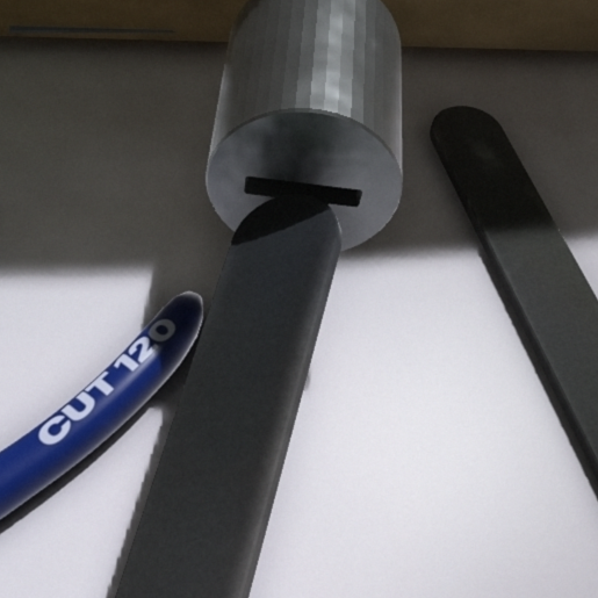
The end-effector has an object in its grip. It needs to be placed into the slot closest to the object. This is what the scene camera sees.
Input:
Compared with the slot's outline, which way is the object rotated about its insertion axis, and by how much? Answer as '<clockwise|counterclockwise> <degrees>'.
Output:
counterclockwise 23
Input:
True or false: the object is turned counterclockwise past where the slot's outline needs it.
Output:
True
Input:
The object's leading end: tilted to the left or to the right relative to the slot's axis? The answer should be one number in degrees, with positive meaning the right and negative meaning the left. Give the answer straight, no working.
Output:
10
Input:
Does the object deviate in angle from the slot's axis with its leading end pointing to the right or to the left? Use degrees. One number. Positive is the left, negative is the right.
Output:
-10
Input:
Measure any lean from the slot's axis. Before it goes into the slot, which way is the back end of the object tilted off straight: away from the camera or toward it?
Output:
The back end is tilted 9° away from the camera.
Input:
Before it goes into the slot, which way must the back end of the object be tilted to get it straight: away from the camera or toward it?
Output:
The back end must be tilted 9° toward the camera.
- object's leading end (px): [298, 198]
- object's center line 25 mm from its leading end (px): [266, 306]
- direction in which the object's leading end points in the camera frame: [0.26, -0.90, 0.34]
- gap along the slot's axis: 1 mm
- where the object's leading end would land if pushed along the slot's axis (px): [299, 193]
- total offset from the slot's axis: 1 mm
